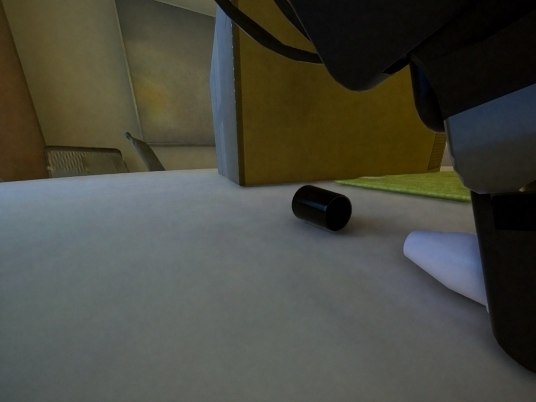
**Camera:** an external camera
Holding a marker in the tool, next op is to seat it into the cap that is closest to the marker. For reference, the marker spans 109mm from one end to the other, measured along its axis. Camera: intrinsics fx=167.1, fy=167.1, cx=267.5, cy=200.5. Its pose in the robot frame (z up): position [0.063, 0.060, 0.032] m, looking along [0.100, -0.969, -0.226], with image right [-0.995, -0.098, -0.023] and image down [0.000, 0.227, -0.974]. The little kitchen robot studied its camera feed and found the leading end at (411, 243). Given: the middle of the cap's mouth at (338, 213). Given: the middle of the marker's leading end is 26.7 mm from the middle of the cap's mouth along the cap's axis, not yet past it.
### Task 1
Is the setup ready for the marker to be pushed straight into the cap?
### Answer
No. Shift the marker 1 mm toward the top of the picture and 1 mm toward the viewer. Then slide it straight in.
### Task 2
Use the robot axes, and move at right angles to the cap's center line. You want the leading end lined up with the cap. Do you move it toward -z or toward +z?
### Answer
+z
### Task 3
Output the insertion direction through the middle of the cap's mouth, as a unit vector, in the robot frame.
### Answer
[0.50, -0.87, 0.00]
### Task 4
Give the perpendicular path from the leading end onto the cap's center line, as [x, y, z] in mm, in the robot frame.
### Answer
[0.6, 0.3, 1.9]
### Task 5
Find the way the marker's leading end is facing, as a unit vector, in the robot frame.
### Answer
[0.50, -0.87, -0.01]
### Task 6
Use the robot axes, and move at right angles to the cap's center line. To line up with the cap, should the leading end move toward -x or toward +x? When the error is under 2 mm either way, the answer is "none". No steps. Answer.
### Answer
none
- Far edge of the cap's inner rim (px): (349, 217)
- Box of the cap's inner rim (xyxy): [325, 196, 351, 229]
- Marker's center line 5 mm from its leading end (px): (433, 251)
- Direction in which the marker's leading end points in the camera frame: [-0.41, -0.18, 0.89]
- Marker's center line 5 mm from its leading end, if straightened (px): (433, 251)
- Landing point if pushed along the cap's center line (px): (339, 217)
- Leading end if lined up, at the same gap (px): (411, 238)
